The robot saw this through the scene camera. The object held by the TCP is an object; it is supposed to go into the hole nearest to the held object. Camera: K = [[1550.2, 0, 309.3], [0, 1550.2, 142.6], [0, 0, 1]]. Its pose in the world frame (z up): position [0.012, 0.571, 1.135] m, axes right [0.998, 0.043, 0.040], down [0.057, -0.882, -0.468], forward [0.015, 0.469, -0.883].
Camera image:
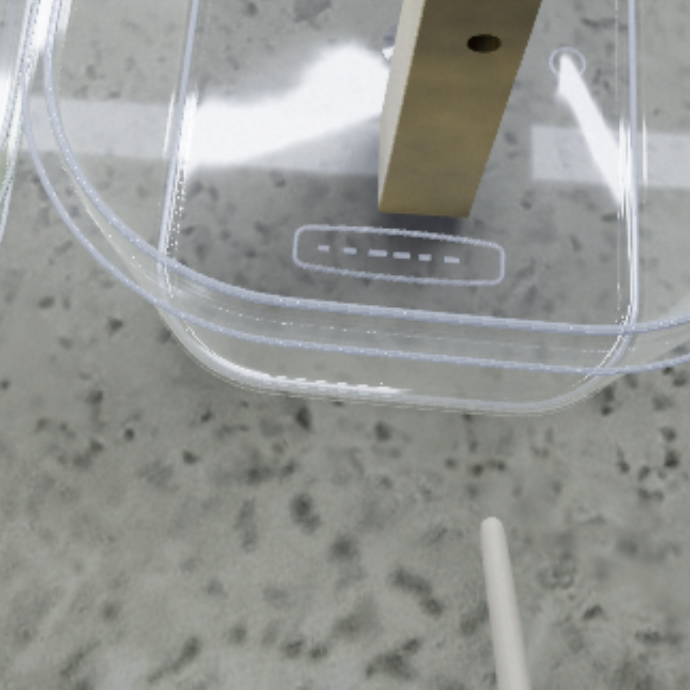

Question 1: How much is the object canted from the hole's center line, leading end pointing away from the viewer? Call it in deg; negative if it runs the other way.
3

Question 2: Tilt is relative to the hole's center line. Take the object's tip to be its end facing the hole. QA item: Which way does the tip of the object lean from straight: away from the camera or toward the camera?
The tip leans 3° away from the camera.

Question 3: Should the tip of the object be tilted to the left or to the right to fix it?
The tip should be tilted to the right.

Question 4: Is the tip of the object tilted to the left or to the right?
The tip is tilted to the left.

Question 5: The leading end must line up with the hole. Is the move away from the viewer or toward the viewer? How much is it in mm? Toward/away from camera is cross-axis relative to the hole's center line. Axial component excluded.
0.8 mm away

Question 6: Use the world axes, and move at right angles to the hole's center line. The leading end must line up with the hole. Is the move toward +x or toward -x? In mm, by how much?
0.0 mm

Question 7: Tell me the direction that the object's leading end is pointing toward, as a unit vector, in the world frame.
[-0.12, 0.99, -0.07]

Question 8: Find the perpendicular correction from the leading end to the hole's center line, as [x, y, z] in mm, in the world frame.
[0.0, 0.0, -0.8]

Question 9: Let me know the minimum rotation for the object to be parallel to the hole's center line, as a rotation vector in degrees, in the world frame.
[4, 0, -7]

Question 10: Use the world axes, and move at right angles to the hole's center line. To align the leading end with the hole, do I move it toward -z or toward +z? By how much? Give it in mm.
0.8 mm -z

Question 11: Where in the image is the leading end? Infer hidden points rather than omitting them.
[490, 518]

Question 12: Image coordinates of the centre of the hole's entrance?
[484, 43]

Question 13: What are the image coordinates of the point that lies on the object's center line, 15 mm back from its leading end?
[506, 628]

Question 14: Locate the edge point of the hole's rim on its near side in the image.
[484, 34]

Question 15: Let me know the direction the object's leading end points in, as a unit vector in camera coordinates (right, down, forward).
[-0.08, -0.85, 0.52]

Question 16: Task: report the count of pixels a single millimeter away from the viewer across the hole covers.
3.2

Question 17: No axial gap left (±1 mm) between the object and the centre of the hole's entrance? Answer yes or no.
no

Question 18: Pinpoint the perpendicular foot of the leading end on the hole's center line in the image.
[489, 520]

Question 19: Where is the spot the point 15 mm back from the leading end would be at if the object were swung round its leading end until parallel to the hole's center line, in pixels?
[491, 630]

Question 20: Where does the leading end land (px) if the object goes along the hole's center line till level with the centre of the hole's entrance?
[484, 41]
